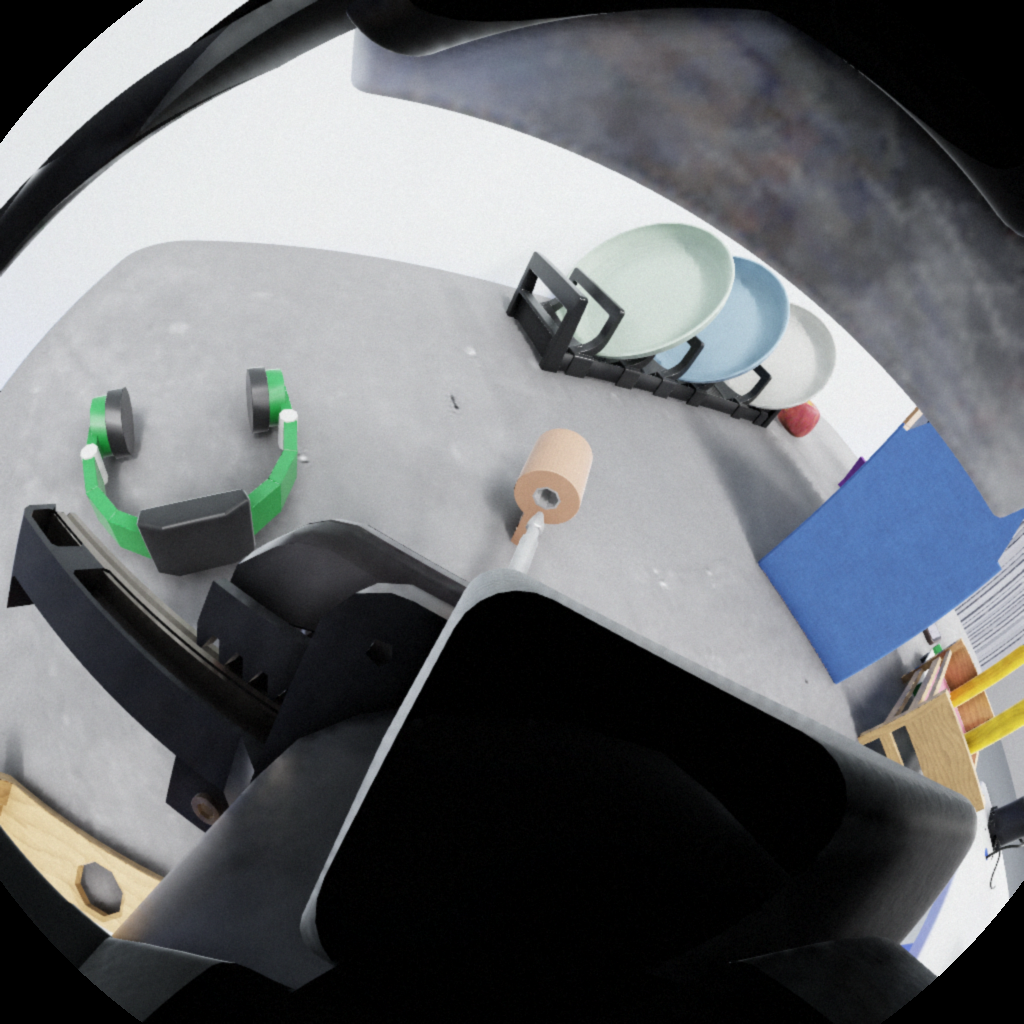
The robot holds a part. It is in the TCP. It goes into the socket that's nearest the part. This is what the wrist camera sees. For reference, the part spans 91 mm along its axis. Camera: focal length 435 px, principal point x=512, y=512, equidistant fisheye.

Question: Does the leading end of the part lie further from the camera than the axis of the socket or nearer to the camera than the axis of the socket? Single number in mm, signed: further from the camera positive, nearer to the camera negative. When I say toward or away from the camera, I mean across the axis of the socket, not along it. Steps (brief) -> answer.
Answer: Leading end at x=540, y=513, socket at x=546, y=498
Gap along the axis ≈ 13.9 mm
Pushed straight in, it lands at x=547, y=494
Its miss has a component of 4.1 px nearer to the camera
Scale that way ≈ 1.66 px/mm
Offset = 4.1 / 1.66 = 2.5 mm
So: -2.5
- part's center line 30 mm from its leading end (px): x=520, y=562
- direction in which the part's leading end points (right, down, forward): [0.30, -0.62, 0.72]
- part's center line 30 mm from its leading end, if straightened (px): x=521, y=562
